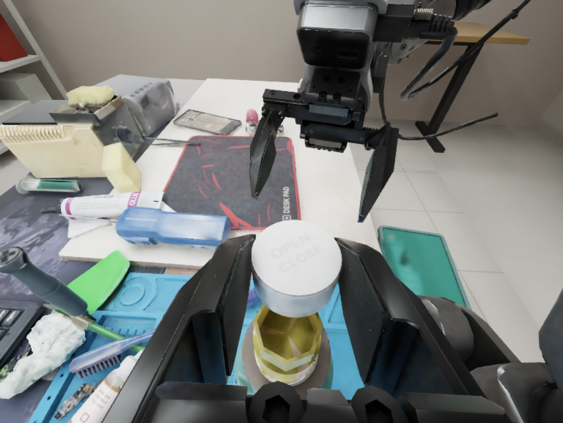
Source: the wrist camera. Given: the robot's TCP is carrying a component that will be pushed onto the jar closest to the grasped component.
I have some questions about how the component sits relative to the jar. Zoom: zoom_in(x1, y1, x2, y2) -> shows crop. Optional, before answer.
zoom_in(190, 193, 420, 423)
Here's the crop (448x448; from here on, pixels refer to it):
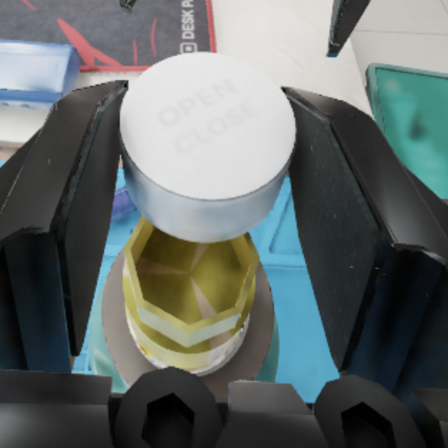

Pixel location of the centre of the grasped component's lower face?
(202, 161)

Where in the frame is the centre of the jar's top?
(191, 253)

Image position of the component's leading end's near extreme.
(192, 241)

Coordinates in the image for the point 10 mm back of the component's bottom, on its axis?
(205, 136)

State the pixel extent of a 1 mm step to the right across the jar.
4.5

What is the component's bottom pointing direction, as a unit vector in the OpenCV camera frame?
[-0.02, 0.72, 0.70]

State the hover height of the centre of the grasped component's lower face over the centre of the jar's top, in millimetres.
16 mm

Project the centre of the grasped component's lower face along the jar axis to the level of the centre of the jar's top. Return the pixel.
(198, 194)

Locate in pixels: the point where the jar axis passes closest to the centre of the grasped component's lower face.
(195, 224)

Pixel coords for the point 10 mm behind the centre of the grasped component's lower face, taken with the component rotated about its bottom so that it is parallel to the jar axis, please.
(205, 137)

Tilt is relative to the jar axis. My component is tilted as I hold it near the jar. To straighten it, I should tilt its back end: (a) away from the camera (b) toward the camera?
b

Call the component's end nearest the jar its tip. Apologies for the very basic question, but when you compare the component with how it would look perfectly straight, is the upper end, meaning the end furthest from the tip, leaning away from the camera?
Yes

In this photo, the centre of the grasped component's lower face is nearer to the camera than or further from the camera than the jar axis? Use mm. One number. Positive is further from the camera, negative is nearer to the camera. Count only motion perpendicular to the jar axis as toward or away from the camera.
14

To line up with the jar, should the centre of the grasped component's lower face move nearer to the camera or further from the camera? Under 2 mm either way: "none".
Nearer

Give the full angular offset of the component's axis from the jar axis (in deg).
1.8°
